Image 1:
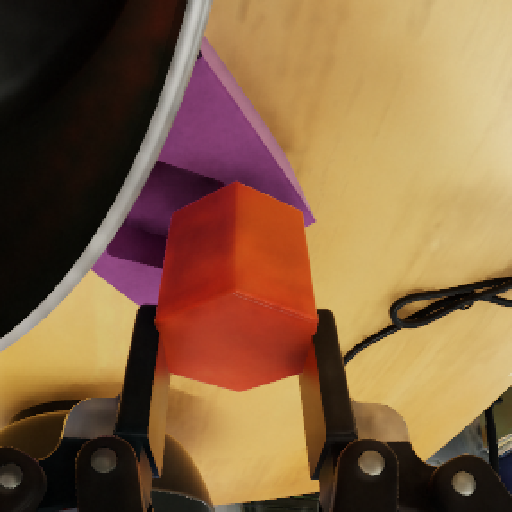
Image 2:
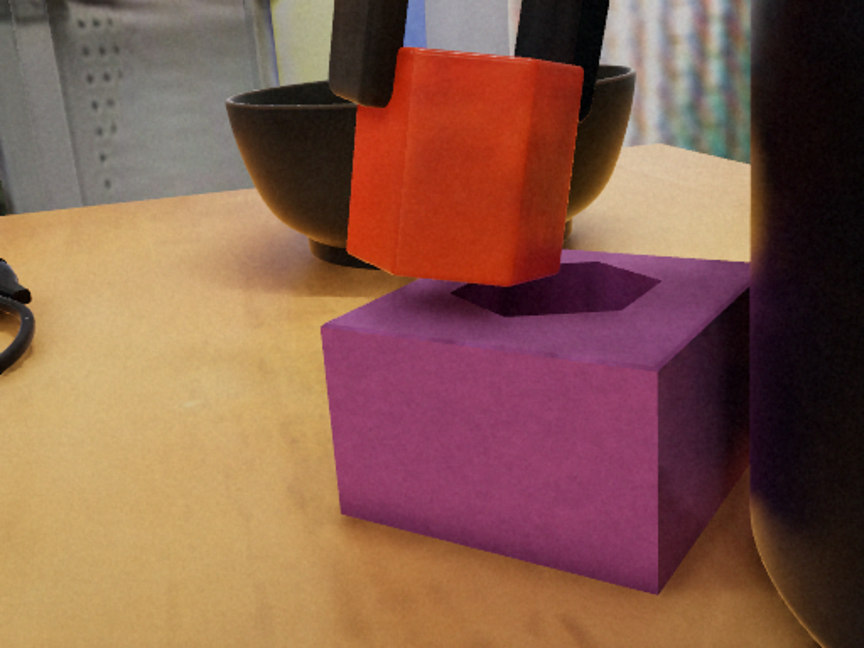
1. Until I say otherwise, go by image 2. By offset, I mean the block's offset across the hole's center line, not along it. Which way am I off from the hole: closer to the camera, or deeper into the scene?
Closer to the camera.

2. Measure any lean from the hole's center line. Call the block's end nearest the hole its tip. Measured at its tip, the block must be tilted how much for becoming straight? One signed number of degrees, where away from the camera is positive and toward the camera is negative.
+5°

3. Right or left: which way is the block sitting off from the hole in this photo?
left

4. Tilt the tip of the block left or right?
Right
